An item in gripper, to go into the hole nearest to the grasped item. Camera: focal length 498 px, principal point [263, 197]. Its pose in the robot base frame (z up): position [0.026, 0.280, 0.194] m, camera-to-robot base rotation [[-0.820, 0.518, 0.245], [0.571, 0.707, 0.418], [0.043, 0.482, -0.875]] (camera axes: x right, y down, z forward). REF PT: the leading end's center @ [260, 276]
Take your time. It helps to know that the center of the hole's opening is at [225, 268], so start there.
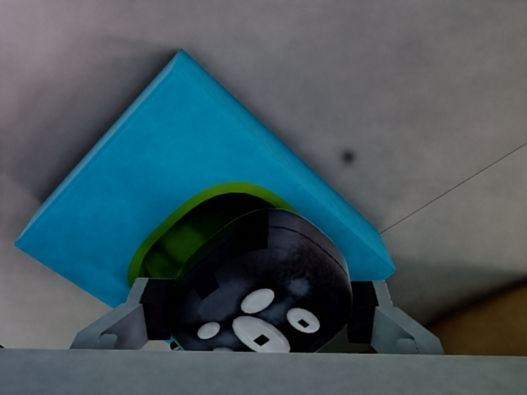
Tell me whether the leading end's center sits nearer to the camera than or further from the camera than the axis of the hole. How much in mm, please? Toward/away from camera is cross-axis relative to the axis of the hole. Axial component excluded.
0.5 mm further

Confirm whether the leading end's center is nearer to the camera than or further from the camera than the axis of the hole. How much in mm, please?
0.5 mm further

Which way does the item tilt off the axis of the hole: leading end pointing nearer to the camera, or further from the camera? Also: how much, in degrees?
3° nearer

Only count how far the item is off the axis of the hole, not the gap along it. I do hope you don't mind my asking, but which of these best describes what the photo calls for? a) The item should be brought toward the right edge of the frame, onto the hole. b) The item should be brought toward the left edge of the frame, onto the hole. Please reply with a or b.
b

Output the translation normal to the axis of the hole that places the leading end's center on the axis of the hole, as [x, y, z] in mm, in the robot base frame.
[11.0, -8.6, 0.0]

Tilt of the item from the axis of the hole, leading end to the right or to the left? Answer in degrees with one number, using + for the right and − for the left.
+4

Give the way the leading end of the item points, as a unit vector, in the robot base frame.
[-0.08, 0.00, -1.00]

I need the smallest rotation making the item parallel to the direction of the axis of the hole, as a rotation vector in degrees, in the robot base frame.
[0, -5, 0]

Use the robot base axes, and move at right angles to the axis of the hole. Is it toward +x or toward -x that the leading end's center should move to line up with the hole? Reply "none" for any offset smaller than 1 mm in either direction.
+x
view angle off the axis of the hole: 37°
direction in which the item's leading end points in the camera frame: [0.02, -0.52, 0.85]
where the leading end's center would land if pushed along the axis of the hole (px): [259, 269]
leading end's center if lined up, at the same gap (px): [224, 275]
